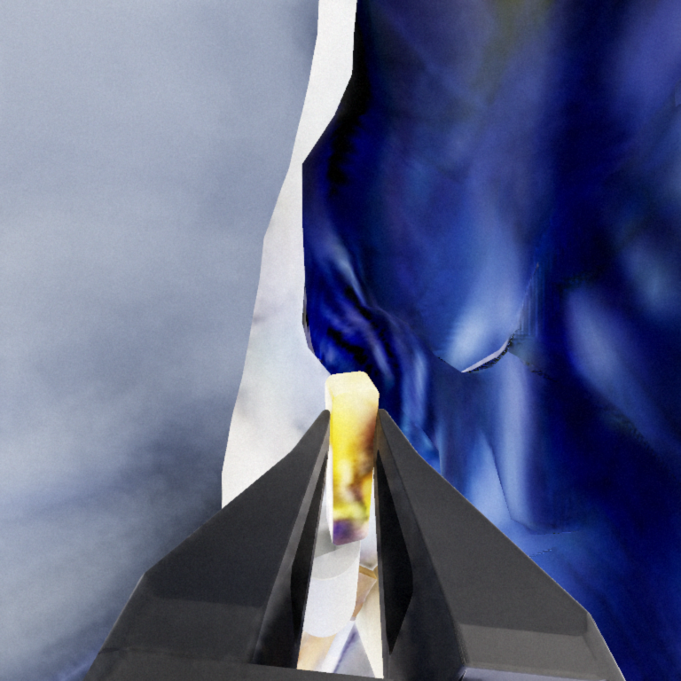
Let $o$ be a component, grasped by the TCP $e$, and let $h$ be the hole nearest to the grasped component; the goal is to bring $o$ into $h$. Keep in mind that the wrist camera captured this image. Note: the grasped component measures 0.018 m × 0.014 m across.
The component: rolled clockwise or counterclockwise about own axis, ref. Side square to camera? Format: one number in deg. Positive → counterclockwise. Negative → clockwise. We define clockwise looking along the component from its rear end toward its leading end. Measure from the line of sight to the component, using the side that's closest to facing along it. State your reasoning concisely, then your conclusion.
Across its leading end, its midline runs from [330, 533] to [362, 525]
Square to the camera, that would run from [330, 528] to [363, 530]
So it's rolled about 17° counterclockwise
Answer: +17

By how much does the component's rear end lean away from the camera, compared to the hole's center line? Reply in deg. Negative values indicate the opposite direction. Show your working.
Leading end at [347, 529]
50 mm back along its center line: [349, 452]
If it were straight, that would be at [351, 450]
The difference has a component of 1.8 px towards the camera
At about 1.73 px/mm, that's 1.8 / 1.73 = 1.0 mm
Its rear end leans asin(1.0 / 50) = 1° that way, so its leading end points away from the camera
Answer: -1

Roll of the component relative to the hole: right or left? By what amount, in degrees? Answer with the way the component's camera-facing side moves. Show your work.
Across its leading end, its midline runs from [330, 533] to [362, 525]
Matched to the hole, that would run from [331, 535] to [361, 524]
So it's rolled about 7° left
Answer: Left, 7 degrees

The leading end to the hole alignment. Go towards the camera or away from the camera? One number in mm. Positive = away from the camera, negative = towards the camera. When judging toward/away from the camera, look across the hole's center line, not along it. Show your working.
Leading end at [347, 529], hole at [324, 538]
Gap along the axis ≈ 18.0 mm
Pushed straight in, it lands at [345, 553]
Its miss has a component of 14.3 px towards the camera
Scale that way ≈ 1.96 px/mm
Offset = 14.3 / 1.96 = 7.3 mm
Answer: +7.3

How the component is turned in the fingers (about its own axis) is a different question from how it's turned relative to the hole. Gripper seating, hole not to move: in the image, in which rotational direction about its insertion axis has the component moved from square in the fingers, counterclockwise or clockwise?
Counterclockwise

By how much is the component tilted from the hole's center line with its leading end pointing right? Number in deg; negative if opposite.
+1
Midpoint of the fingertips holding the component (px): [352, 422]
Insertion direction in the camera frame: [-0.03, 0.92, 0.38]
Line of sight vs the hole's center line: 33 degrees
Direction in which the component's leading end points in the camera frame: [-0.01, 0.92, 0.40]
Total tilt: 2 degrees
